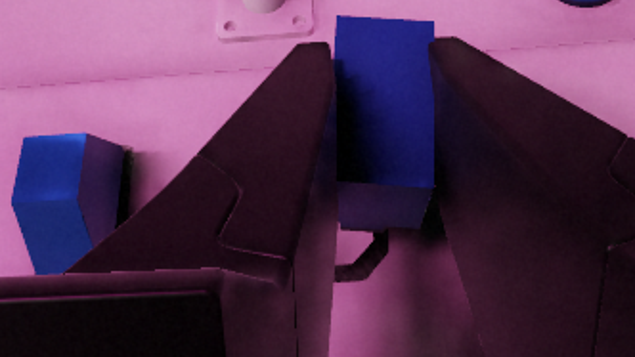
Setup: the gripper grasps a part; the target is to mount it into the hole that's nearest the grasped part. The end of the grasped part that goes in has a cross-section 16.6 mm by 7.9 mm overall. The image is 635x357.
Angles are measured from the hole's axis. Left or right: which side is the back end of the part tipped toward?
Right
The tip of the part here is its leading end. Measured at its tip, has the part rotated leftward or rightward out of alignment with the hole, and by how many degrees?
Leftward, 4°
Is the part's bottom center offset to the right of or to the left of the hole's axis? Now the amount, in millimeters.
right, 5.3 mm
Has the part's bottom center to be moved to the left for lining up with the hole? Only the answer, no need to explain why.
yes
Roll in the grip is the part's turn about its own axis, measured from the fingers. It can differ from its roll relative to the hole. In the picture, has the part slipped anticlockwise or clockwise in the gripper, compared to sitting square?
clockwise
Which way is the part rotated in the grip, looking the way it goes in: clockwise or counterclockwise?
clockwise
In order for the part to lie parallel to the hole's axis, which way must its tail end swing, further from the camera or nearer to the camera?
further
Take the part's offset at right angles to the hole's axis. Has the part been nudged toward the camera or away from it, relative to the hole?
Away from it
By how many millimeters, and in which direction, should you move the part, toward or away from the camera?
2.1 mm toward the camera
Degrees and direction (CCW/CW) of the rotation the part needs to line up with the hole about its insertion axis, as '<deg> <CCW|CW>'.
6 CCW
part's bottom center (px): (370, 174)
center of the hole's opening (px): (337, 203)
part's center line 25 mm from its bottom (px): (381, 102)
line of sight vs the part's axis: 20°
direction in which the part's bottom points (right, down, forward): [0.02, 0.51, 0.86]
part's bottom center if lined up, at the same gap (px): (335, 192)
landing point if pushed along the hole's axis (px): (371, 185)
